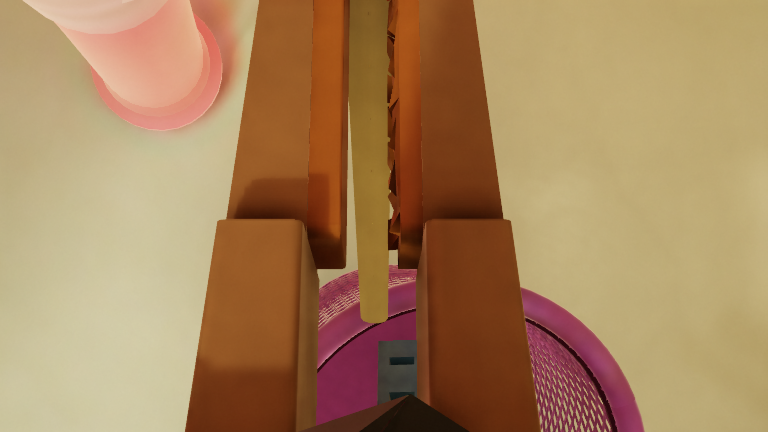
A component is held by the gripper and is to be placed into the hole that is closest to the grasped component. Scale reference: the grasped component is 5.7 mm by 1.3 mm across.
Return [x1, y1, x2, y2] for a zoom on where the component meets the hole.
[270, 200, 500, 430]
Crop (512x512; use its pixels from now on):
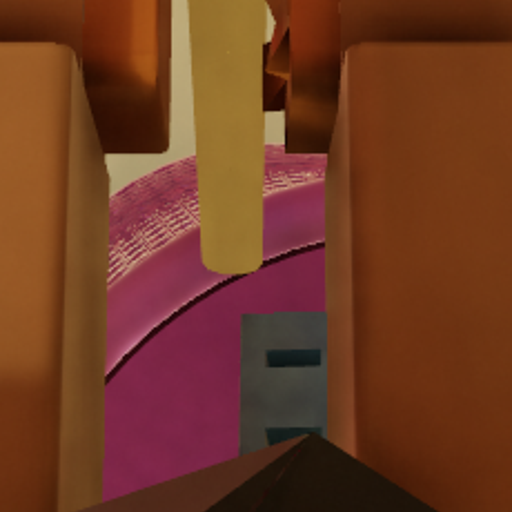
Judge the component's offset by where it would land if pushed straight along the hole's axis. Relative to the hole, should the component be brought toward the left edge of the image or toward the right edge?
It should be brought toward the right edge.
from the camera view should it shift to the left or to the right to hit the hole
to the right
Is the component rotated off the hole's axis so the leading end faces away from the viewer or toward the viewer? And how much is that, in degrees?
4° away
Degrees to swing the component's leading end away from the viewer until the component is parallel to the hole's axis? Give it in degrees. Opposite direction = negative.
-4
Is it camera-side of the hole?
No.
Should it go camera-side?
Yes.
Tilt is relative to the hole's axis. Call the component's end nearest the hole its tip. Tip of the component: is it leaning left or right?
Left.
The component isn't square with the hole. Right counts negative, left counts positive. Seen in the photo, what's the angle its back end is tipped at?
-5°
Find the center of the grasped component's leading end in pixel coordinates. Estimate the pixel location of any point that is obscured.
(232, 268)
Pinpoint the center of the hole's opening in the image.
(293, 436)
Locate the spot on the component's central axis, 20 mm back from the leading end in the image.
(230, 174)
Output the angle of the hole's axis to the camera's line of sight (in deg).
22
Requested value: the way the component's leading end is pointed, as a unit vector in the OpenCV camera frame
[0.00, 0.52, 0.86]
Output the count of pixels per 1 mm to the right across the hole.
8.7
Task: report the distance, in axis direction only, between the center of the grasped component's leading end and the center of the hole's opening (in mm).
42
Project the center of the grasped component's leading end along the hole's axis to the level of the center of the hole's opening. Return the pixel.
(269, 434)
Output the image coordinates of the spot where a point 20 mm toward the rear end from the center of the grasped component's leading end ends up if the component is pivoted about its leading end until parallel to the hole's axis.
(209, 163)
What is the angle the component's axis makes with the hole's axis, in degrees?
6
